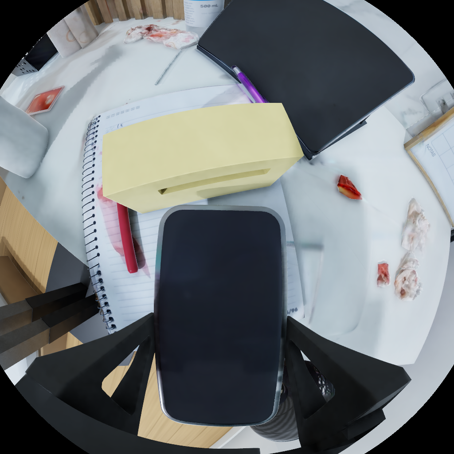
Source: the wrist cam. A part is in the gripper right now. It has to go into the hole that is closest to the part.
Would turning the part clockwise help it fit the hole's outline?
Yes.

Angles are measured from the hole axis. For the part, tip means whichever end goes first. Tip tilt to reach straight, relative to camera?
13° toward the camera.

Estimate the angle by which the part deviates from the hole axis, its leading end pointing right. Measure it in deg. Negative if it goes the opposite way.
14

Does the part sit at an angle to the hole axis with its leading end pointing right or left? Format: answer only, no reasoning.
Right

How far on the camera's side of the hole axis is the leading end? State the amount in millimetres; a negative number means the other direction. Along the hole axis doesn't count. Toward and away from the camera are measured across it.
4.6

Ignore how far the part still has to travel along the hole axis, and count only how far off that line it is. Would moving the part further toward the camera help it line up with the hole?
No

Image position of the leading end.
(222, 207)

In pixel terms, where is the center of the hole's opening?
(215, 180)

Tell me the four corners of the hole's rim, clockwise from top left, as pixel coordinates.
(157, 190), (271, 168), (266, 173), (161, 194)

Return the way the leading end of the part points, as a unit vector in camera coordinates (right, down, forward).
[0.02, -0.96, 0.27]

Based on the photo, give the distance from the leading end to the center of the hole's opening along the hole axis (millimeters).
20.4 mm

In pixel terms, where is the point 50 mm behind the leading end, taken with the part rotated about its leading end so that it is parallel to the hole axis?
(240, 284)

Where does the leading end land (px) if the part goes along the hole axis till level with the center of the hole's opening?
(215, 177)

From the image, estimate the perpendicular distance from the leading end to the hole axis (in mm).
4.6 mm
